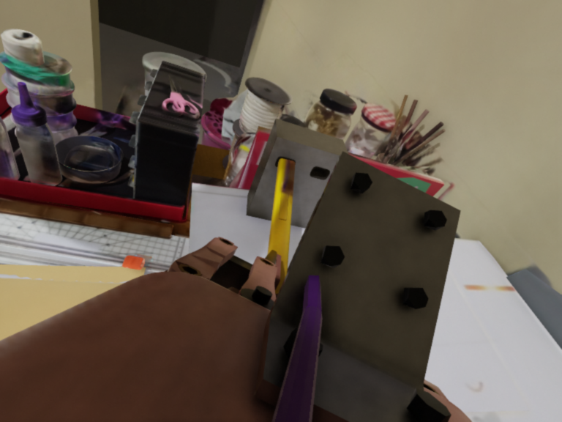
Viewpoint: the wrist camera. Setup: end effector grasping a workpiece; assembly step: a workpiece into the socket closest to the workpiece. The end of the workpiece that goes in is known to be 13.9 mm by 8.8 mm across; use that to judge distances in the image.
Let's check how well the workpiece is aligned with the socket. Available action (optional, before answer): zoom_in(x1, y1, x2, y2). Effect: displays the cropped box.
zoom_in(240, 110, 340, 210)
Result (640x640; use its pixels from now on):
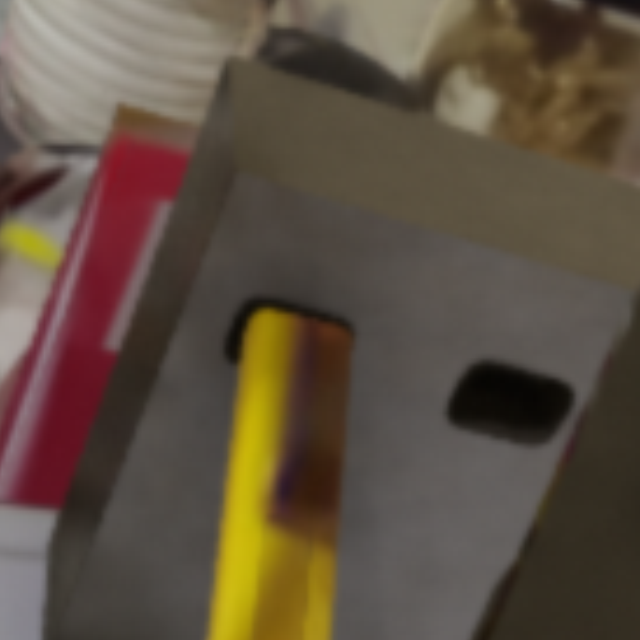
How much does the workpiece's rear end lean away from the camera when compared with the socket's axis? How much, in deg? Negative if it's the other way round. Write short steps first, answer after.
Leading end at (298, 329)
30 mm back along its center line: (281, 510)
If it were straight, that would be at (313, 473)
The difference has a component of 39.2 px away from the camera
At about 6.46 px/mm, that's 39.2 / 6.46 = 6.1 mm
Its rear end leans asin(6.1 / 30) = 12° that way, so its leading end points toward the camera
=> +12
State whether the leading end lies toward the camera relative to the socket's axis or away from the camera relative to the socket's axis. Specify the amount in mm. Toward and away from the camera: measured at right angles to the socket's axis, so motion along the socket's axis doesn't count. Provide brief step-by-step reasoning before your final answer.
Leading end at (298, 329), socket at (289, 343)
Gap along the axis ≈ 9.4 mm
Pushed straight in, it lands at (294, 289)
Its miss has a component of 53.0 px toward the camera
Scale that way ≈ 6.2 px/mm
Offset = 53.0 / 6.2 = 8.5 mm
=> toward, 8.5 mm
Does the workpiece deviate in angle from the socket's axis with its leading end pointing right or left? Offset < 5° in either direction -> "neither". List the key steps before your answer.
Leading end at (298, 329)
30 mm back along its center line: (281, 510)
If it were straight, that would be at (313, 473)
The difference has a component of 36.0 px left
At about 8.32 px/mm, that's 36.0 / 8.32 = 4.3 mm
Its rear end leans asin(4.3 / 30) = 8° that way, so its leading end points right
=> right
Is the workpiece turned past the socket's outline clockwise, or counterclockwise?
counterclockwise
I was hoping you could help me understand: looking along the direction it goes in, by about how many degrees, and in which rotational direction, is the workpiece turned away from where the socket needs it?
5° counterclockwise
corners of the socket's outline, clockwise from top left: (245, 290), (364, 324), (331, 393), (216, 362)
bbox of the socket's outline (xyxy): [216, 290, 364, 393]
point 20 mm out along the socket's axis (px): (298, 432)
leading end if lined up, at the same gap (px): (293, 383)
